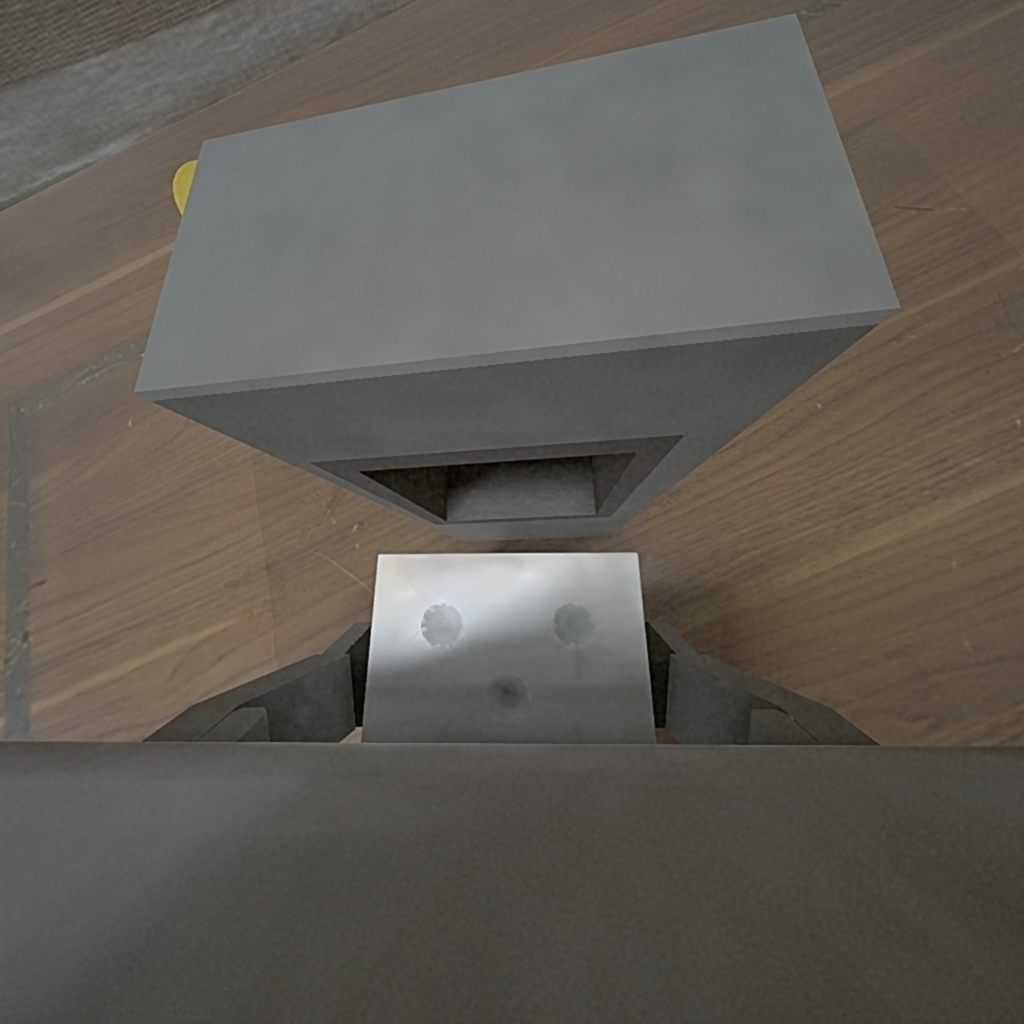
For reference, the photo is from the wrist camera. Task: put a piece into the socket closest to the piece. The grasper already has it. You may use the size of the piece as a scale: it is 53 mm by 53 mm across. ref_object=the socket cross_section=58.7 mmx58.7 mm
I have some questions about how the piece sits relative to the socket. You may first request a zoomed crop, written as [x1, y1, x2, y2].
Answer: [210, 310, 790, 890]
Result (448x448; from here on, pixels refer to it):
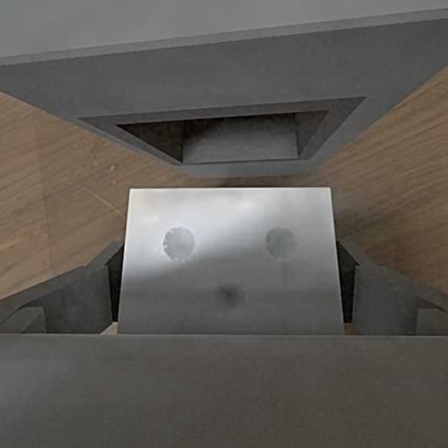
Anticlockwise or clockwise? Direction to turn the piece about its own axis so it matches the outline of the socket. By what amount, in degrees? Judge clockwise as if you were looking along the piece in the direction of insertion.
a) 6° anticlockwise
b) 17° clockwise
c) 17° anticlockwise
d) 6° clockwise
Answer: a
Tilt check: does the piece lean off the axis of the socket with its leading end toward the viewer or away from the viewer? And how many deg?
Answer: 0°
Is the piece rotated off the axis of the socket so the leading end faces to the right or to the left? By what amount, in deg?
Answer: 1° right
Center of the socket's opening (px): (230, 145)
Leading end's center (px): (231, 194)
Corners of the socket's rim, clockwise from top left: (114, 124), (329, 109), (298, 157), (182, 163)
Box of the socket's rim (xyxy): [114, 109, 329, 163]
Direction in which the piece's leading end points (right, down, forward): [0.00, -0.97, 0.23]
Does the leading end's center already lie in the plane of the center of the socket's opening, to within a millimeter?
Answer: No
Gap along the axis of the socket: 18.7 mm
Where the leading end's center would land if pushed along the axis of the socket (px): (230, 145)
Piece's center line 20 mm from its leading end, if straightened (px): (232, 252)
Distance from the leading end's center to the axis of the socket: 0.1 mm
